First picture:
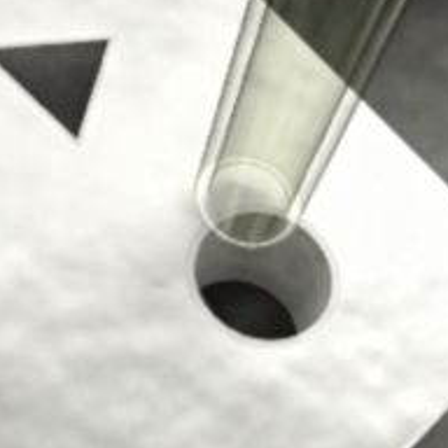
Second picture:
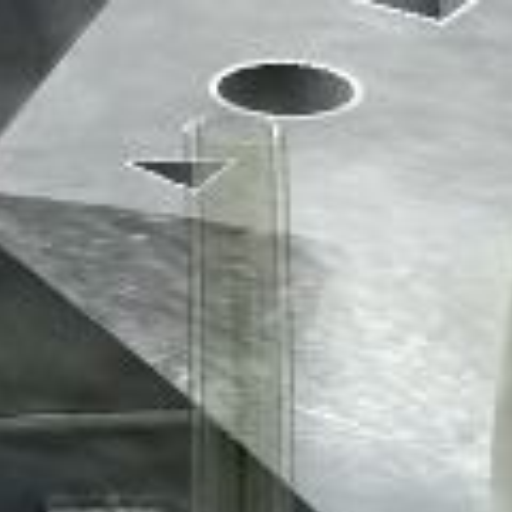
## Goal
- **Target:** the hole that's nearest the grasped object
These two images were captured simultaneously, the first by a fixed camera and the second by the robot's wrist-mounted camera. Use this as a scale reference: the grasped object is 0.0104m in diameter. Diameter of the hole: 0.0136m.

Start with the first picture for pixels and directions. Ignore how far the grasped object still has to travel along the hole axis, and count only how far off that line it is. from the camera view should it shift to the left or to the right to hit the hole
to the right
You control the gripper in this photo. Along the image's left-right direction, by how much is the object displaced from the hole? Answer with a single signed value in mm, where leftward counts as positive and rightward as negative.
+4.1 mm
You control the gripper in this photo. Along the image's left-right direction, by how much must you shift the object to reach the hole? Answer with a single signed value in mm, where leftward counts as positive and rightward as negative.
-4.1 mm
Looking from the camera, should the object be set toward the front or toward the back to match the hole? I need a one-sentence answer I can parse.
It should be set toward the front.
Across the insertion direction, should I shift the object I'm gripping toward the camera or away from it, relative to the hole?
I should shift it toward the camera.
